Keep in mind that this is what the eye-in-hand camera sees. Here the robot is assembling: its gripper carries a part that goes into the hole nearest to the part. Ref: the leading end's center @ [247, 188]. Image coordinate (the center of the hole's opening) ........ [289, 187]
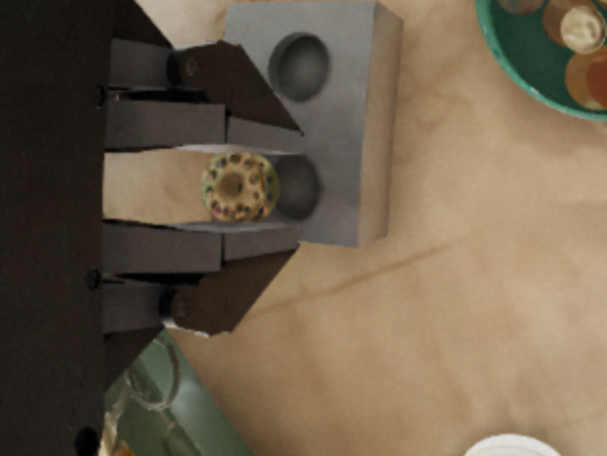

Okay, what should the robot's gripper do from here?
Tilt the part's back end 2.6° toward the bottom of the picture and 9.0° further from the camera, pivoting on its leading end. Move the part 1.0 mm toward the bottom of the picture and 5.2 mm nearer to the camera. Then guide it straight in.
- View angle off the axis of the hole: 27.1°
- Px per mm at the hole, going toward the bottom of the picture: 3.2
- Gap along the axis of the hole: 17.2 mm
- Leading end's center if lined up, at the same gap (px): [263, 190]
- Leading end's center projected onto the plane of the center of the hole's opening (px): [274, 185]
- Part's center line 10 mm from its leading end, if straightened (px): [229, 190]
